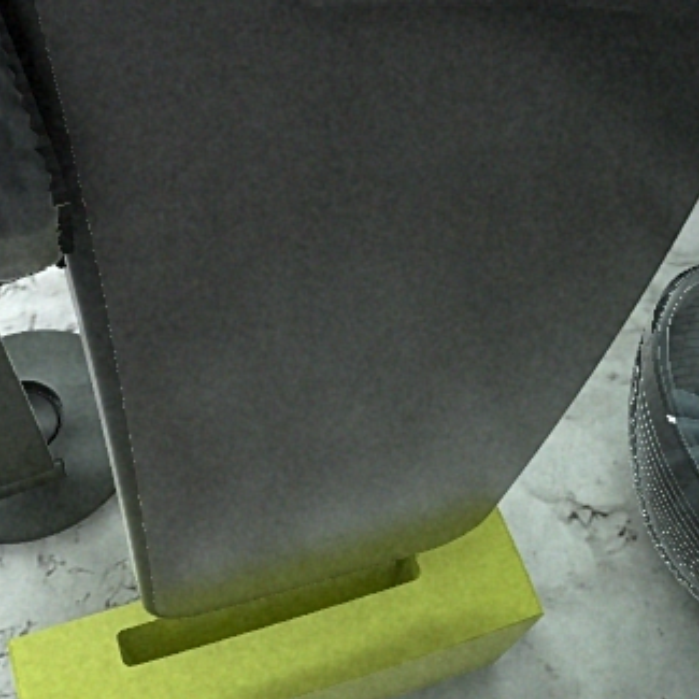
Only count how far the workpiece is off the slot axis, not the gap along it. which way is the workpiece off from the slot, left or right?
right
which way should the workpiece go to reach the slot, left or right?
left
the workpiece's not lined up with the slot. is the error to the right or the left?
to the right
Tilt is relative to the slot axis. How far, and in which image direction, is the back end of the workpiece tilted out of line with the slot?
5.4° to the right
